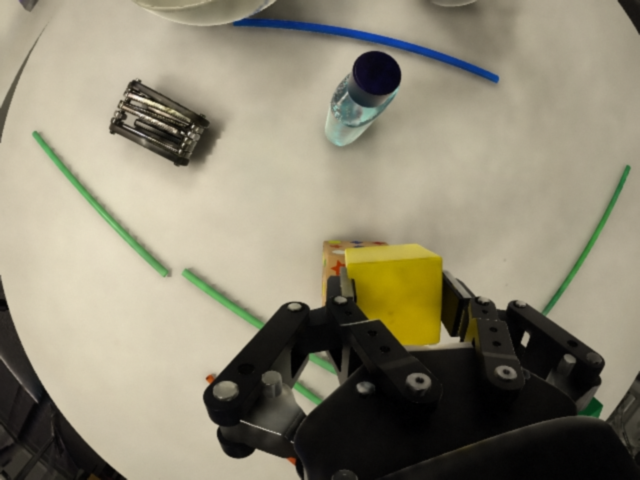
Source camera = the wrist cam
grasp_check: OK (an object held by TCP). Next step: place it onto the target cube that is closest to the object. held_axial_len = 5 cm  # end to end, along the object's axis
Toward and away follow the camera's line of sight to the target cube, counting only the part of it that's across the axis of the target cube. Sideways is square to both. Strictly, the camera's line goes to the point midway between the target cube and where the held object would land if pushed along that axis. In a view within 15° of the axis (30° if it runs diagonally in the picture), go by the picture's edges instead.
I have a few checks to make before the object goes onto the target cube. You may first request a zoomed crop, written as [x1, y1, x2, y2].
[270, 200, 460, 390]
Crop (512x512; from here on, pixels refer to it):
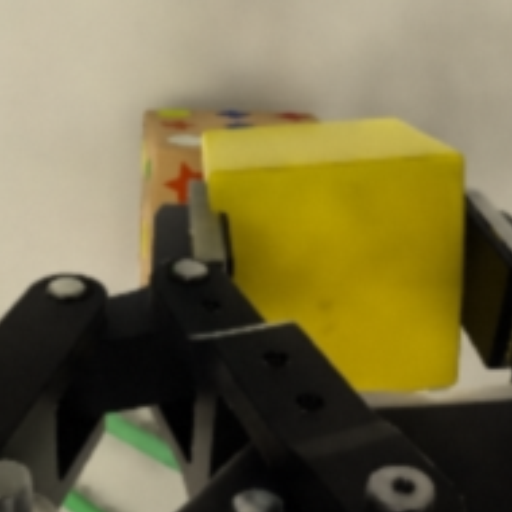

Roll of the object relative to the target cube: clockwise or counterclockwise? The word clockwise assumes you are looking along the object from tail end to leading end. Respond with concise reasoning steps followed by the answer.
Across its leading end, its midline runs from (206, 226) to (399, 211)
Matched to the target cube, that would run from (207, 214) to (398, 224)
So it's rolled about 8° counterclockwise
=> counterclockwise

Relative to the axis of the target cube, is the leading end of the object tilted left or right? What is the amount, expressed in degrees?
right, 2°

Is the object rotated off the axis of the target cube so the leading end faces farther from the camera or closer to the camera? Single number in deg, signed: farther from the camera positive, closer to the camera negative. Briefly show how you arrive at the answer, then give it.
Leading end at (304, 219)
30 mm back along its center line: (325, 258)
If it were straight, that would be at (334, 265)
The difference has a component of 10.3 px closer to the camera
At about 4.11 px/mm, that's 10.3 / 4.11 = 2.5 mm
Its tail end leans asin(2.5 / 30) = 5° that way, so its leading end points farther from the camera
=> 5

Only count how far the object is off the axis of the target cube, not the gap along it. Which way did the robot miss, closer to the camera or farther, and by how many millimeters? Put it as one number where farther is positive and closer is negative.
-3.4 mm

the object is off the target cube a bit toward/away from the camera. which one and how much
toward, 3.4 mm

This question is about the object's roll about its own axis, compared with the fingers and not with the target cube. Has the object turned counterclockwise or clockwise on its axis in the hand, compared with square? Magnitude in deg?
counterclockwise, 6°
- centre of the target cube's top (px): (251, 254)
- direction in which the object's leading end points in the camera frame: [0.05, -0.14, 0.99]
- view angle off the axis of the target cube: 24°
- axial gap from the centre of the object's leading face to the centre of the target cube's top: 4.6 mm
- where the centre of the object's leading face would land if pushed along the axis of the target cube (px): (300, 214)
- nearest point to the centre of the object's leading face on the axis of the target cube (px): (254, 260)
